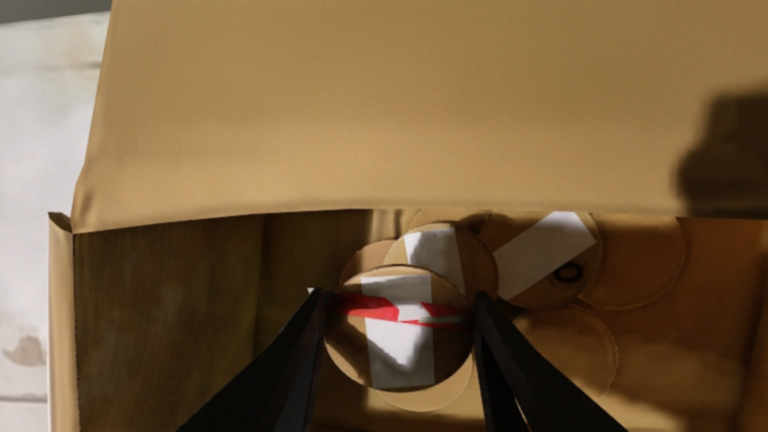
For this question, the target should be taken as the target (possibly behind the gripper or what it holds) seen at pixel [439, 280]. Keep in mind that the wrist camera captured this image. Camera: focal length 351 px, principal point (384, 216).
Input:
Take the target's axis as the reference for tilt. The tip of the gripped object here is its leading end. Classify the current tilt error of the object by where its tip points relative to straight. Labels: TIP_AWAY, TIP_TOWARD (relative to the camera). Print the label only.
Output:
TIP_TOWARD
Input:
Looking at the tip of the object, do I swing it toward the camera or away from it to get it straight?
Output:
Away
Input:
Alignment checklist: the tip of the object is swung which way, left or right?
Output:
left
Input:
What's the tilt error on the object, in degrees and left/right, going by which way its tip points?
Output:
6° left
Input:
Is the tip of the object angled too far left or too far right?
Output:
Too far left
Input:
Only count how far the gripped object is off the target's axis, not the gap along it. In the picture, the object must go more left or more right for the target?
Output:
More right
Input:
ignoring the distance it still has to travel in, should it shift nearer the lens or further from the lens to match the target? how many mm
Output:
nearer the lens, 8 mm
